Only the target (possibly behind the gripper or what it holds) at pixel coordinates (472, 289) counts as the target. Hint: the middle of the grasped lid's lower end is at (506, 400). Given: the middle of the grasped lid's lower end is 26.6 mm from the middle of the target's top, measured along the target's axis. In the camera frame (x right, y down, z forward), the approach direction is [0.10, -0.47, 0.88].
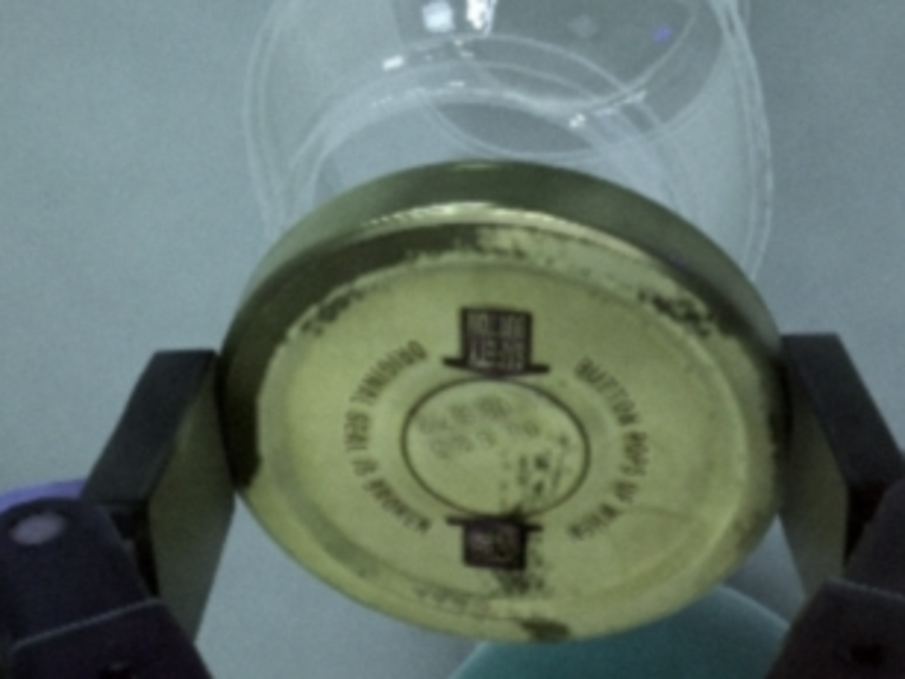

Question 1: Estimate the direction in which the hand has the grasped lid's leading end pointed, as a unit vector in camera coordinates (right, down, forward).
[0.10, -0.60, 0.80]
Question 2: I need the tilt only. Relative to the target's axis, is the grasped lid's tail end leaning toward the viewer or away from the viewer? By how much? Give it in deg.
Away, 8°
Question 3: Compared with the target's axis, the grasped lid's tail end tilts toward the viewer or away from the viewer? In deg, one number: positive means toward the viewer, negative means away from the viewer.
-8
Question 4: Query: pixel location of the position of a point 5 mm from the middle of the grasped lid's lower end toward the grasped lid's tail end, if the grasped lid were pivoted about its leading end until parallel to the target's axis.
(501, 423)
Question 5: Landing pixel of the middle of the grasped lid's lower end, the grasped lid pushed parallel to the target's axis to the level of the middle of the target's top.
(527, 297)
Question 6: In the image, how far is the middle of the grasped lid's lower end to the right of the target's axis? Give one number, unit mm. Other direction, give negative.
7.5
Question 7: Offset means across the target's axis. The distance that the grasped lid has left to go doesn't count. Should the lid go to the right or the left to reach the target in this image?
The left
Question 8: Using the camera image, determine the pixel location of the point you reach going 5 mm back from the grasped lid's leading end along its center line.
(502, 428)
